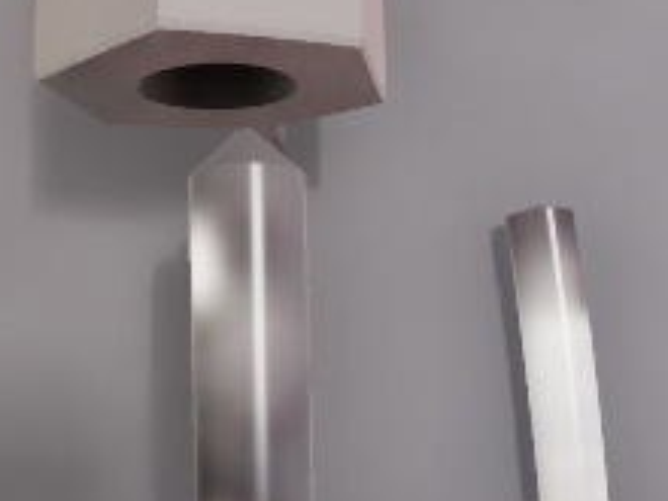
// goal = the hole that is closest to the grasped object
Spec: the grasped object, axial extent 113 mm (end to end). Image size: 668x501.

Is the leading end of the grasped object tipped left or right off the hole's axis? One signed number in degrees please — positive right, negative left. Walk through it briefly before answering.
Leading end at (245, 129)
20 mm back along its center line: (252, 410)
If it were straight, that would be at (247, 410)
The difference has a component of 4.8 px right
At about 14.45 px/mm, that's 4.8 / 14.45 = 0.3 mm
Its rear end leans asin(0.3 / 20) = 1° that way, so its leading end points left
Final answer: -1
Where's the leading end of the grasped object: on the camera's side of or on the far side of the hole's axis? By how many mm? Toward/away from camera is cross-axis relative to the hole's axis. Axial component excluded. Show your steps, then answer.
Leading end at (245, 129), hole at (217, 87)
Gap along the axis ≈ 3.7 mm
Pushed straight in, it lands at (245, 80)
Its miss has a component of 6.6 px towards the camera
Scale that way ≈ 4.18 px/mm
Offset = 6.6 / 4.18 = 1.6 mm
Final answer: Camera's side, 1.6 mm
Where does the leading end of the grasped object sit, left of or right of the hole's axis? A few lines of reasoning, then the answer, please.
Leading end at (245, 129), hole at (217, 87)
Gap along the axis ≈ 3.7 mm
Pushed straight in, it lands at (245, 80)
Its miss has a component of 27.9 px right
Scale that way ≈ 14.14 px/mm
Offset = 27.9 / 14.14 = 2.0 mm
Final answer: Right
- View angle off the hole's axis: 72°
